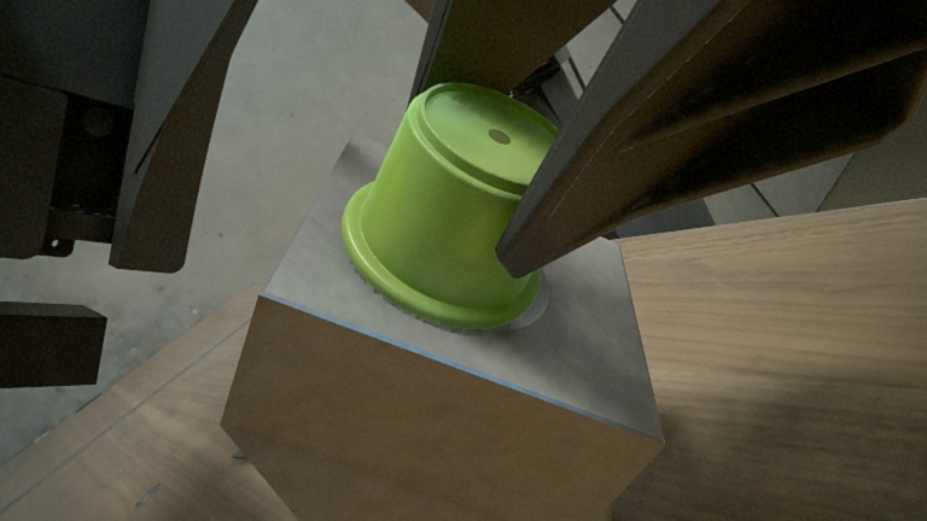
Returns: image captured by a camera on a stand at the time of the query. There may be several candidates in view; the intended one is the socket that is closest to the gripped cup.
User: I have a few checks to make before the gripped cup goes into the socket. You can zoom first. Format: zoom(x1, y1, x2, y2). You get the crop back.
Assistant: zoom(270, 110, 640, 480)
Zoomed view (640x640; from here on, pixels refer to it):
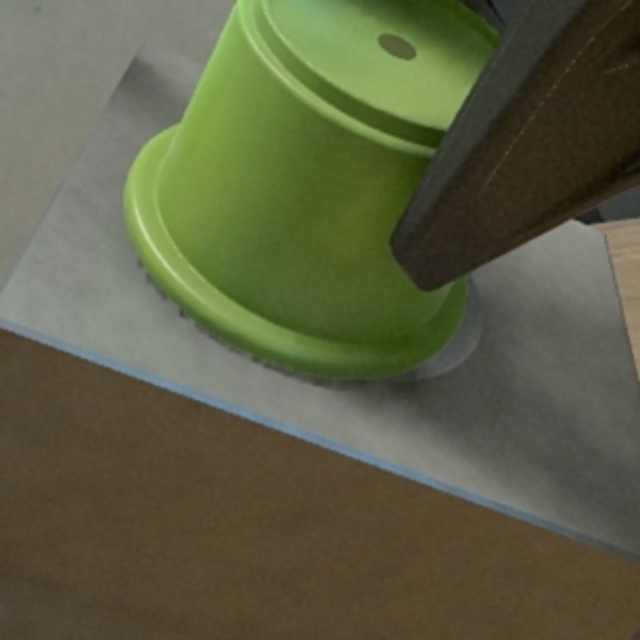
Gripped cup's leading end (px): (298, 242)
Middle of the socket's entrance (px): (321, 250)
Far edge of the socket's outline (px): (357, 174)
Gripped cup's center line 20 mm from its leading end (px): (353, 133)
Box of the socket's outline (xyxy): [146, 142, 483, 381]
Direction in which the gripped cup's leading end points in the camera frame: [-0.37, 0.70, 0.61]
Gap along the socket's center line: 2.3 mm
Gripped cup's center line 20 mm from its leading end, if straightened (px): (355, 127)

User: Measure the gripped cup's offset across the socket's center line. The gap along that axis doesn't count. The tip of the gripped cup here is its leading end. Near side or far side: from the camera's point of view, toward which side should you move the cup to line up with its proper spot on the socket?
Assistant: Far side

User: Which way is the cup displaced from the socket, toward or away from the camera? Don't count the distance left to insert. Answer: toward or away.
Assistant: toward

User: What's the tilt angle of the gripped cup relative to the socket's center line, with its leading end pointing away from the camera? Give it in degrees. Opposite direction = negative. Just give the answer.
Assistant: 5

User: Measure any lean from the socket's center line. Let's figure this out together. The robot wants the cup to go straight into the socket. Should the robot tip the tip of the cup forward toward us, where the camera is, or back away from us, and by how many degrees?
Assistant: Forward toward us, 5 degrees.
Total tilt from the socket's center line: 5°
